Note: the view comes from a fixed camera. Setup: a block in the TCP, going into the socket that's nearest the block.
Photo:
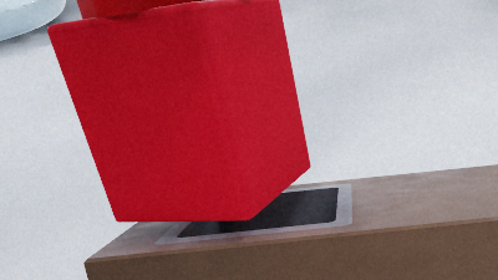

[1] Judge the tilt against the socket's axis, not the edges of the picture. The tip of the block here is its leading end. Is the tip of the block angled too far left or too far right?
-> Too far right
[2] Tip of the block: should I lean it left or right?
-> Left.
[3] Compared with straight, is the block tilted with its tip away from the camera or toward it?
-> It's tilted with its tip away from the camera.
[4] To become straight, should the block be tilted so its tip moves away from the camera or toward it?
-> It should be tilted so its tip moves toward the camera.
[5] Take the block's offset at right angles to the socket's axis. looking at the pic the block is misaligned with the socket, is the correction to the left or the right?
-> to the right
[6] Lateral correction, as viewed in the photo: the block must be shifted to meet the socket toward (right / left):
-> Right
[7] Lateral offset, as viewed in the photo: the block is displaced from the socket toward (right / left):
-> Left
